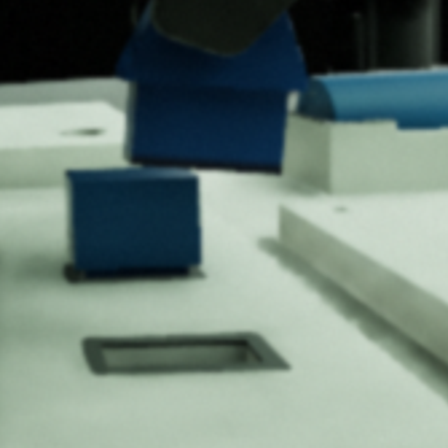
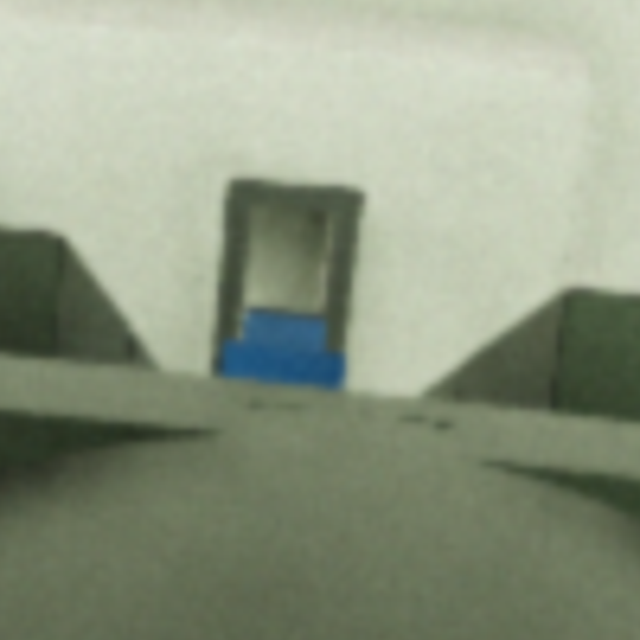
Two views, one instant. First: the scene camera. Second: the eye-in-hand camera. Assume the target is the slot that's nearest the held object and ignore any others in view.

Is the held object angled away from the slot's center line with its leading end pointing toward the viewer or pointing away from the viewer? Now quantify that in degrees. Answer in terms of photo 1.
Toward, 2°
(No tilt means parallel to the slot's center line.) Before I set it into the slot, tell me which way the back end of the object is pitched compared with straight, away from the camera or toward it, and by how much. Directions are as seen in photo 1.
Away from the camera by 2°
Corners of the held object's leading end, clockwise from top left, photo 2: [245, 305], [326, 314], [298, 511], [221, 502]
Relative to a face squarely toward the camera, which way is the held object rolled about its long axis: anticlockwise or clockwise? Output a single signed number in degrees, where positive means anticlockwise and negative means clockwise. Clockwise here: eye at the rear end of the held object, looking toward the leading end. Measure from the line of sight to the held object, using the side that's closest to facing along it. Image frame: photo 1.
14
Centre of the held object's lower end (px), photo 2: [272, 410]
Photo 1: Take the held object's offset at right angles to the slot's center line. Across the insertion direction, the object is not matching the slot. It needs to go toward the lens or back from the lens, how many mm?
Toward the lens, 1.4 mm.
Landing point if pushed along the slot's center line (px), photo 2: [279, 267]
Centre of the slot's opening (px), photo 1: [178, 352]
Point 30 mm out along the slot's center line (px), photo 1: [171, 119]
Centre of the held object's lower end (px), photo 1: [199, 166]
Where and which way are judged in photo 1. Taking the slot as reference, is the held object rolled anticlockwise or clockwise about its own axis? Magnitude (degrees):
Clockwise, 1°
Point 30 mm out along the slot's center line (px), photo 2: [274, 488]
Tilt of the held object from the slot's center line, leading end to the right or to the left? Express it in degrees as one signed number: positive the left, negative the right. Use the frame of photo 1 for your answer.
6
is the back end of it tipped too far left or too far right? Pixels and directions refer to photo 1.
right
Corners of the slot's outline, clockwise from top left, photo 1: [99, 343], [246, 339], [265, 362], [106, 366]
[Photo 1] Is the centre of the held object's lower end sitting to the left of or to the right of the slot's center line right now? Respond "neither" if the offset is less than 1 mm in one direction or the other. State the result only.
Right
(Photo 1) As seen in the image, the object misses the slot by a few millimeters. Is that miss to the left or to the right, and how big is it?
To the right, 3.2 mm
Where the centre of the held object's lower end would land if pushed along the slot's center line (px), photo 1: [204, 349]
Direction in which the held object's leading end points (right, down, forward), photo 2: [0.12, -0.50, 0.86]
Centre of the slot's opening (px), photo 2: [283, 300]
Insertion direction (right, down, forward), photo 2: [0.11, -0.60, 0.80]
